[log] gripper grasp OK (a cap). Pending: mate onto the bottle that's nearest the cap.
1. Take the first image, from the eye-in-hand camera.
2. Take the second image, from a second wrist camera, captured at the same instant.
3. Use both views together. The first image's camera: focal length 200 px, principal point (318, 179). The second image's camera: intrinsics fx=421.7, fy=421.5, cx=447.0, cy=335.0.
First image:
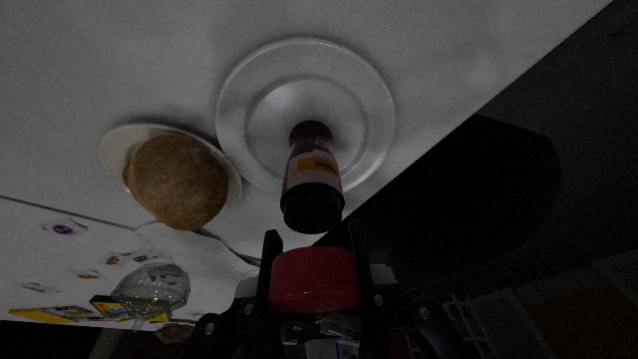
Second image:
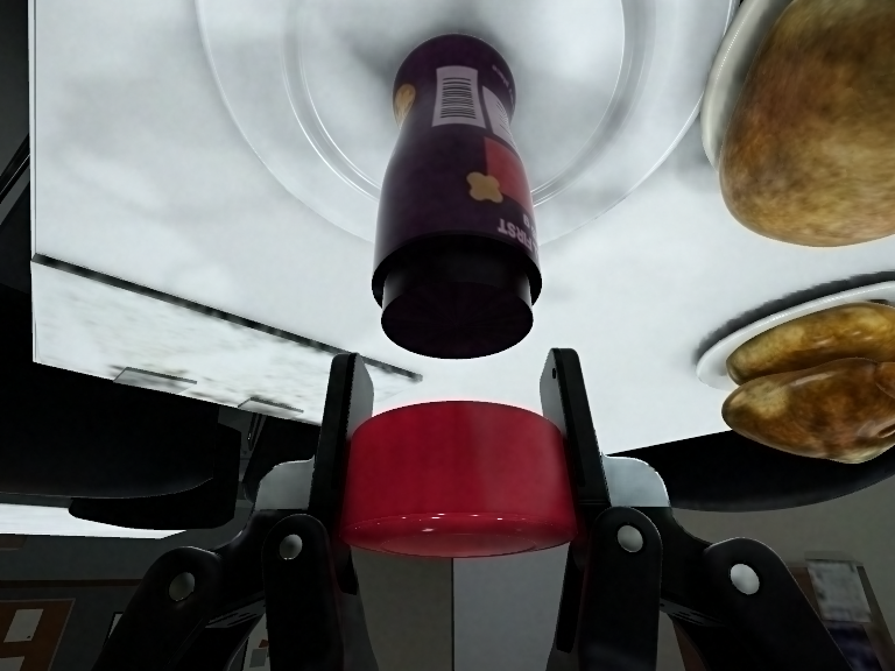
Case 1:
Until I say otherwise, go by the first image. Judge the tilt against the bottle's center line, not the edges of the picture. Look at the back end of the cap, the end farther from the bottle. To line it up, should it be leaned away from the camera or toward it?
Toward it
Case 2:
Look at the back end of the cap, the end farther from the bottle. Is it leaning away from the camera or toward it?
Away
